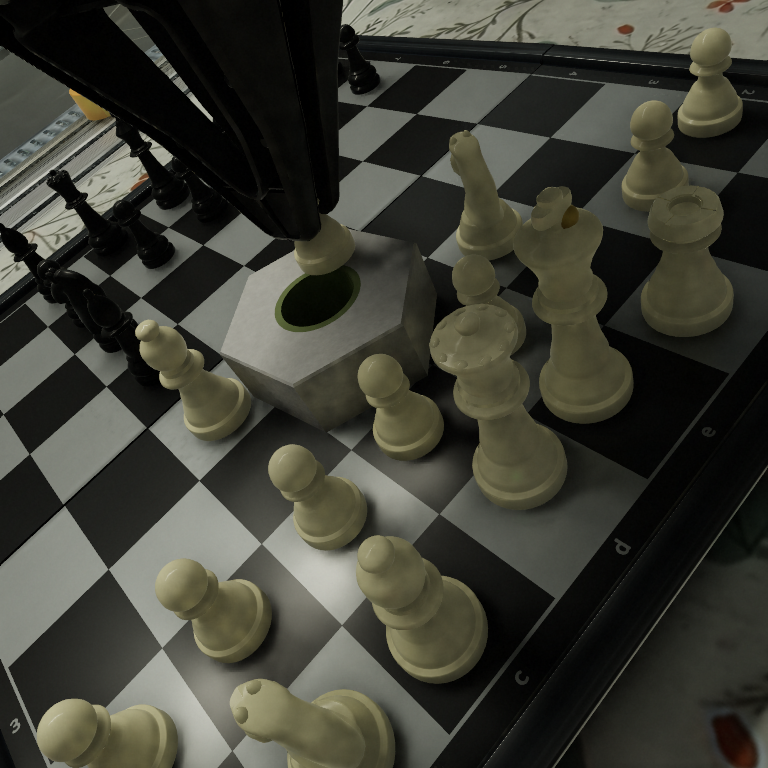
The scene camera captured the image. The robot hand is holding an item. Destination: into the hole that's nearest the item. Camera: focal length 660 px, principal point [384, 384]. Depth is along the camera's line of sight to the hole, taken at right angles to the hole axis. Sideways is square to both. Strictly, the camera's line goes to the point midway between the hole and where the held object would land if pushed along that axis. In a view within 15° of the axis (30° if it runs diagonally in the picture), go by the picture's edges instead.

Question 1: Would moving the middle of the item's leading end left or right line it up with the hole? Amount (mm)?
left, 7.3 mm
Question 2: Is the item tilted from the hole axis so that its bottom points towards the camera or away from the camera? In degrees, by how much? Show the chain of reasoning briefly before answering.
If it were straight, the item would be seen about 57° from end-on
It's seen about 57° from end-on
Its upper end leans 57 - 57 = 0°
Final answer: 0 deg
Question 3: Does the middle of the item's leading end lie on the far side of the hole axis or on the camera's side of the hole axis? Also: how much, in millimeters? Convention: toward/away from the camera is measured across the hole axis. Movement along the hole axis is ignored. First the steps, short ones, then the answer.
Bottom at [327, 254], hole at [317, 297]
Gap along the axis ≈ 0.0 mm
Pushed straight in, it lands at [327, 255]
Its miss has a component of 31.2 px away from the camera
Scale that way ≈ 2.38 px/mm
Offset = 31.2 / 2.38 = 13.1 mm
Final answer: far side, 13.1 mm
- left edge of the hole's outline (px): [282, 316]
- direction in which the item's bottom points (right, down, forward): [0.34, 0.62, 0.71]
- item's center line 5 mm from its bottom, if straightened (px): [319, 239]
